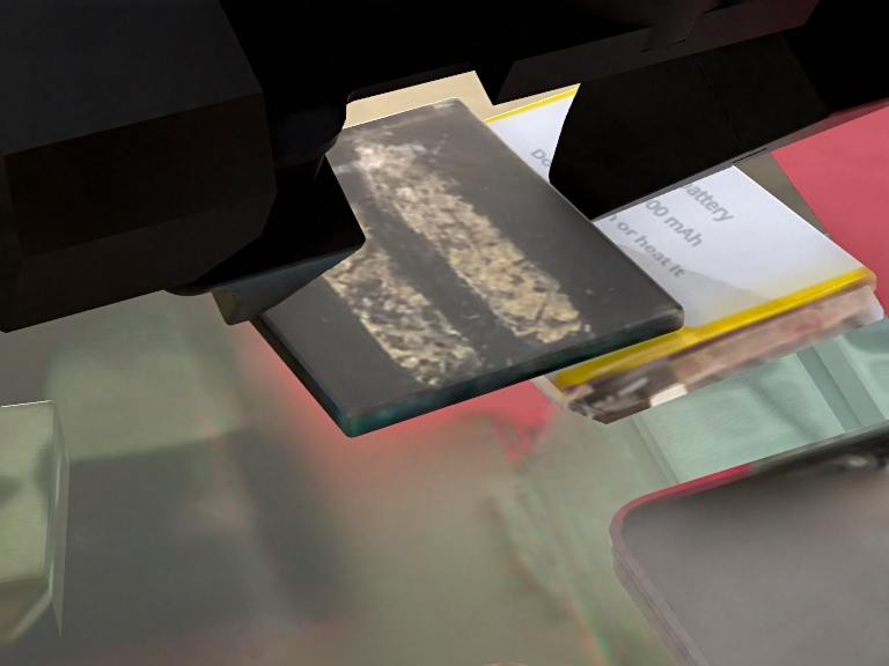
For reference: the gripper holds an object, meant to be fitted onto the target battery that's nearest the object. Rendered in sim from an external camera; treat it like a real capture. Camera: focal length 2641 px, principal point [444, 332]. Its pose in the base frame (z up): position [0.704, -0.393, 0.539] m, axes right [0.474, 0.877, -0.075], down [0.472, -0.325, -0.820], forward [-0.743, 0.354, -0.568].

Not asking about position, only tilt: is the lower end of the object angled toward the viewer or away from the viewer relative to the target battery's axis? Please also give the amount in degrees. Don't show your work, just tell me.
away, 1.4°

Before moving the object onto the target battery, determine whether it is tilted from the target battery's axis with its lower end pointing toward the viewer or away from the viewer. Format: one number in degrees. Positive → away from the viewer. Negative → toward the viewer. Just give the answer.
1.4

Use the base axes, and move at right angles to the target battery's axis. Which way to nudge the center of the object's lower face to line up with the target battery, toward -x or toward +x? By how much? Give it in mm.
-x, 3.7 mm

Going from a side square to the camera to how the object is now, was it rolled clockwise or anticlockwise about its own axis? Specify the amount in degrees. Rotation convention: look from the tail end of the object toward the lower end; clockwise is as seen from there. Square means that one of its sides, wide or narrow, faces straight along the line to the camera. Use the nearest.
anticlockwise, 28.0°

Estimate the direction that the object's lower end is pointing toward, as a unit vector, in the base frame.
[-0.06, -0.06, -1.00]

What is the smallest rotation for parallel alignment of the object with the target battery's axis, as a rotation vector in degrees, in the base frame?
[3, -3, 0]

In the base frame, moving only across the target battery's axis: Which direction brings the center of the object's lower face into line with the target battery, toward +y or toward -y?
+y

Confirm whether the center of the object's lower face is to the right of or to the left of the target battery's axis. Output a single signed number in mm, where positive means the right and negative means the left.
-31.5

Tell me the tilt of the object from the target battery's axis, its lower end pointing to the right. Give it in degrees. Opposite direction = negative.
-4.3

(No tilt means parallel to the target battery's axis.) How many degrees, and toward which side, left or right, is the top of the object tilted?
4.3 degrees, right

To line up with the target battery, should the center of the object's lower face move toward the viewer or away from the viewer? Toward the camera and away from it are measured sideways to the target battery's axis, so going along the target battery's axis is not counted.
away

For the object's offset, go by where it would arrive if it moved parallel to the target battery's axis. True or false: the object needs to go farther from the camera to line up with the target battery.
True
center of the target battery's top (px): [591, 218]
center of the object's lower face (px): [407, 264]
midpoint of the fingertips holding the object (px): [397, 255]
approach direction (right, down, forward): [0.07, 0.82, 0.57]
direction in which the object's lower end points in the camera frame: [0.00, 0.81, 0.59]
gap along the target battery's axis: 6.5 mm
